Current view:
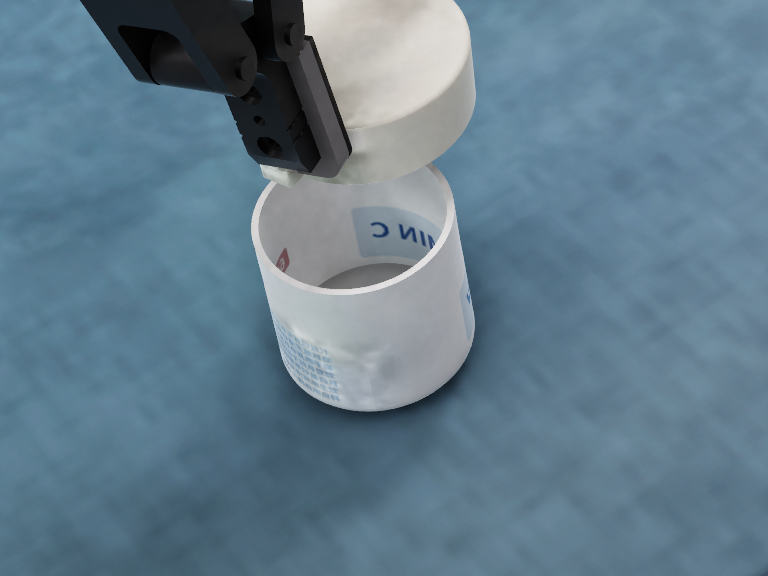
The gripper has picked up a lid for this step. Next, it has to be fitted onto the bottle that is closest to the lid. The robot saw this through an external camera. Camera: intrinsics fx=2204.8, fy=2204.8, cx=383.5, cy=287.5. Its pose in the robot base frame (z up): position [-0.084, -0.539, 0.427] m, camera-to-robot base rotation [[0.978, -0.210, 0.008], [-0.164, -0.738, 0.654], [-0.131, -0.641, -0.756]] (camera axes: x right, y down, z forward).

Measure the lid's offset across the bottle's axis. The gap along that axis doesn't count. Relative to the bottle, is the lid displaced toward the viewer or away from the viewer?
Away from the viewer
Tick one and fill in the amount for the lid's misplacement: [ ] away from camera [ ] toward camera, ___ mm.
Away from camera, 24.8 mm
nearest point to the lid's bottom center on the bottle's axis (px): [345, 186]
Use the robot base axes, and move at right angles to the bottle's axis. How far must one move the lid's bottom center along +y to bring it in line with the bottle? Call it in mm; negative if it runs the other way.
-24.7
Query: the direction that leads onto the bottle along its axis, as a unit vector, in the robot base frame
[0.00, 0.00, -1.00]
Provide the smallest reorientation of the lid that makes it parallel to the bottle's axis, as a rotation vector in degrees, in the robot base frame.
[1, 1, 0]
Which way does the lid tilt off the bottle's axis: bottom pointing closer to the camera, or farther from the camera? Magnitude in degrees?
closer, 1°
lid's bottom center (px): [365, 105]
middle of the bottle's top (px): [352, 216]
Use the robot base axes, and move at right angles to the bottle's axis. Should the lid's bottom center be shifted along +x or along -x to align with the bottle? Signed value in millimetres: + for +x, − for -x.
-8.8
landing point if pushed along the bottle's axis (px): [371, 135]
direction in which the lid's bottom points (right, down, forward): [0.14, 0.66, 0.74]
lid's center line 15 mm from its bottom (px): [356, 59]
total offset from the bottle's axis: 26.2 mm
